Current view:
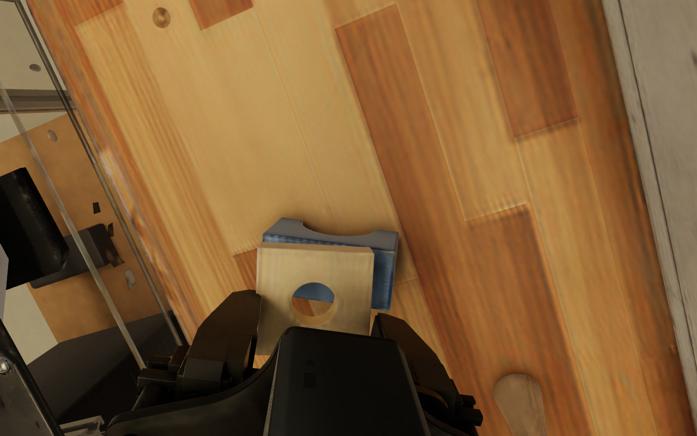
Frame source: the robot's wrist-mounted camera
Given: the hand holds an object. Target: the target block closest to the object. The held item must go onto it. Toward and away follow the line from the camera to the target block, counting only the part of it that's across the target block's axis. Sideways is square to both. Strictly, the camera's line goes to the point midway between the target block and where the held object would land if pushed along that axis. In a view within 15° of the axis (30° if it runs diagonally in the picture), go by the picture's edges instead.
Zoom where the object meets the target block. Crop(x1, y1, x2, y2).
crop(200, 196, 440, 436)
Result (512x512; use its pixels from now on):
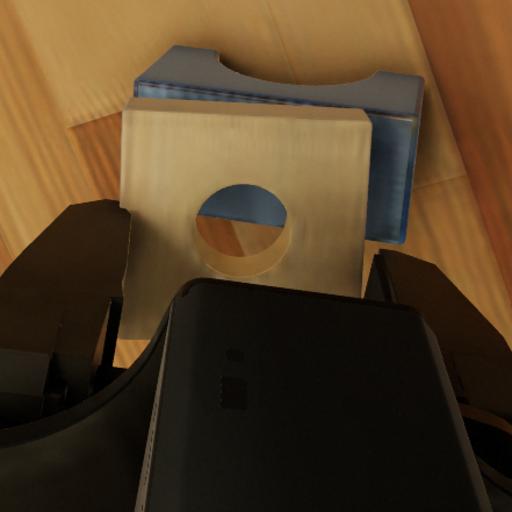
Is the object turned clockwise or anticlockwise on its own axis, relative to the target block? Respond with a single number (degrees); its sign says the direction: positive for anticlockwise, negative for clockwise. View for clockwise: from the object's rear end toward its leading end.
1
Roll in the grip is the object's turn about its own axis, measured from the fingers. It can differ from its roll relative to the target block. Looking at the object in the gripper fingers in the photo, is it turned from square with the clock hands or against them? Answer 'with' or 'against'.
against
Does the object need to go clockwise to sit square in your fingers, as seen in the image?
Yes
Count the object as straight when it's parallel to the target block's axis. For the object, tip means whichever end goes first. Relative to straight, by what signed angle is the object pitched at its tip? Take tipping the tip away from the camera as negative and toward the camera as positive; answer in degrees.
-12°
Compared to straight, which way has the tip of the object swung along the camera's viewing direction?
Away from the camera
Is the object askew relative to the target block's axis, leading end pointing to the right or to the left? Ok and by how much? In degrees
left, 10°
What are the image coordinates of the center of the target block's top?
[268, 163]
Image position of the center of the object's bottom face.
[242, 210]
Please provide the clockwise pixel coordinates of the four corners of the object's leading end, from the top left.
[127, 96], [365, 105], [350, 318], [120, 315]
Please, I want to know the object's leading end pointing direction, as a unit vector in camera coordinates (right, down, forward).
[-0.10, -0.16, 0.98]
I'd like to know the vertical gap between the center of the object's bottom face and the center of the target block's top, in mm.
22.8 mm
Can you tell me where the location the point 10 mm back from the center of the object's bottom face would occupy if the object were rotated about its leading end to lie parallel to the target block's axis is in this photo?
[230, 234]
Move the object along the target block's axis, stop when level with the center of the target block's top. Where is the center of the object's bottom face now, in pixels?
[267, 164]
